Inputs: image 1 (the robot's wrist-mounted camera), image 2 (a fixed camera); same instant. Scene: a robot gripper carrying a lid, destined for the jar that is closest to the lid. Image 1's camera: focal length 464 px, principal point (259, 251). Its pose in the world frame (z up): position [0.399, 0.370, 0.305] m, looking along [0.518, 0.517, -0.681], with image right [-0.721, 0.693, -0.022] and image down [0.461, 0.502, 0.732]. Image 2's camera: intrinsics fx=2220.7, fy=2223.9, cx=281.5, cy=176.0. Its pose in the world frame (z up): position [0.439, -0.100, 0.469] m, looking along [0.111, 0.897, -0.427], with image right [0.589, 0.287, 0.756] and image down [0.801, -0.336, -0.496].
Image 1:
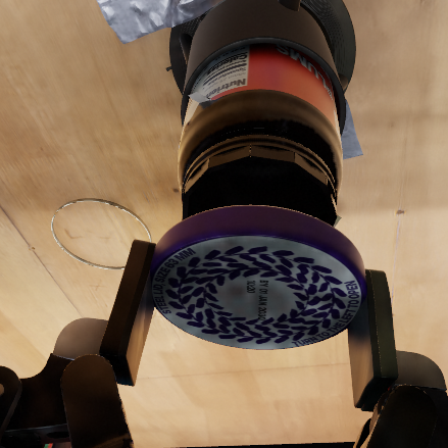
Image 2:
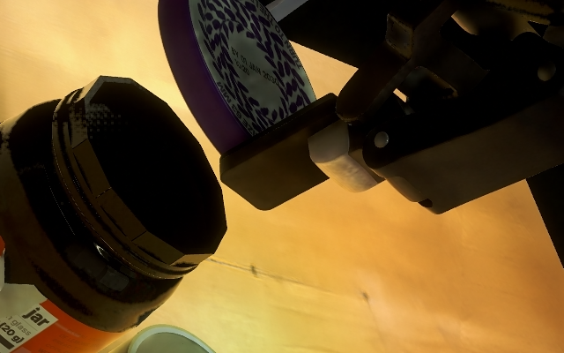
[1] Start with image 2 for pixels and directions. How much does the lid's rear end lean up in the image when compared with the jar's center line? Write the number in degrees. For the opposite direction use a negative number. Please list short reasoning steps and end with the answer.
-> Leading end at (228, 85)
10 mm back along its center line: (258, 68)
If it were straight, that would be at (256, 66)
The difference has a component of 3.3 px down in the image
At about 3.69 px/mm, that's 3.3 / 3.69 = 0.9 mm
Its rear end leans asin(0.9 / 10) = 5° that way, so its leading end points up in the image
Final answer: -5

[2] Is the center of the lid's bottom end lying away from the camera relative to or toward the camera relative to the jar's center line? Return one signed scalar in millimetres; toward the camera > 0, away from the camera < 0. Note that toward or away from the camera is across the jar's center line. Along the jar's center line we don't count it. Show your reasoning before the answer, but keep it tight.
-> Image 2: leading end at (228, 85), jar at (157, 163)
Image 1: leading end at (257, 275), jar at (258, 220)
Let g be the gap along the axis, d the offset away from image 2's camera, and s the offset downward in image 2
s ≈ -6.7 mm
In image 2 it looks 28.2 mm out along the axis: 0.88 g + 0.47 d = 28.2
In image 1 it looks 0.3 mm across the axis (right is positive): 0.65 d - 0.76 s = 0.3
Solving: g = 36.0 mm, d = -7.4 mm
Final answer: 7.4

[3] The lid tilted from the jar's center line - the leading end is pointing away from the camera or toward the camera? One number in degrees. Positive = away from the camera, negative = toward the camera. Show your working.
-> If it were straight, the lid would be seen about 65° from end-on
It's seen about 68° from end-on
Its rear end leans 68 - 65 = 3° away from the camera, so its leading end points toward the camera
Final answer: -3
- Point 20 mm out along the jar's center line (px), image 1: (257, 259)
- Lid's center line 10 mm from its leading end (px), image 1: (255, 302)
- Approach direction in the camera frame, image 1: [0.02, -0.73, 0.68]
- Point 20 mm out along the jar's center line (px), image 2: (209, 127)
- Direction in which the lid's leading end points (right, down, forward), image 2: [-0.82, 0.43, 0.37]
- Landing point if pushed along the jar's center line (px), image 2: (133, 150)
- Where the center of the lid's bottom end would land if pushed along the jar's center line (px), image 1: (260, 200)
